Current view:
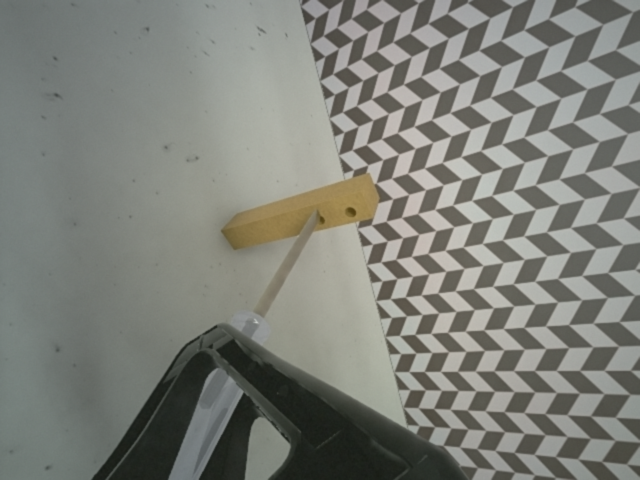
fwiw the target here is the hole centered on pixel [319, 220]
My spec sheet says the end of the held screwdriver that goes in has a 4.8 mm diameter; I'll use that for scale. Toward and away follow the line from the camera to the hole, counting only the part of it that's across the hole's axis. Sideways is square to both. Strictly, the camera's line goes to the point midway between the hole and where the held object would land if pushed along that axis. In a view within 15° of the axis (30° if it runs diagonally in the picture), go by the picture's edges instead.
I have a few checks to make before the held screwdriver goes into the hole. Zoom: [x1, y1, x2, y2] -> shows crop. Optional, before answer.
[270, 150, 370, 250]
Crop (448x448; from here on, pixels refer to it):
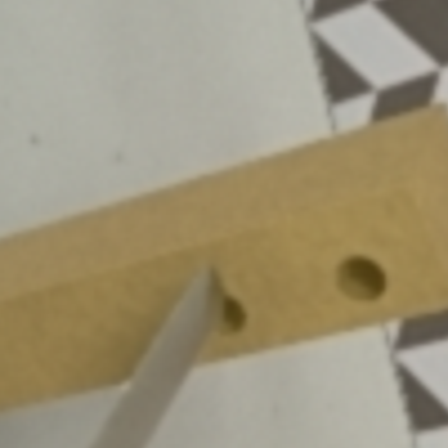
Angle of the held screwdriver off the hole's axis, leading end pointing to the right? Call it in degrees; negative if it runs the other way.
0
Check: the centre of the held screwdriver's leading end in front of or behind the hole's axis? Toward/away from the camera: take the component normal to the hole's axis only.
in front
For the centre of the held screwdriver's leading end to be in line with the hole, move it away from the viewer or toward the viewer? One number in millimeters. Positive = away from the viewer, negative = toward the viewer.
6.1
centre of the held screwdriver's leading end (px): [217, 279]
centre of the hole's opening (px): [222, 313]
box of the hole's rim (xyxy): [198, 292, 245, 334]
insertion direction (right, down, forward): [0.30, -0.59, 0.75]
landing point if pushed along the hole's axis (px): [225, 266]
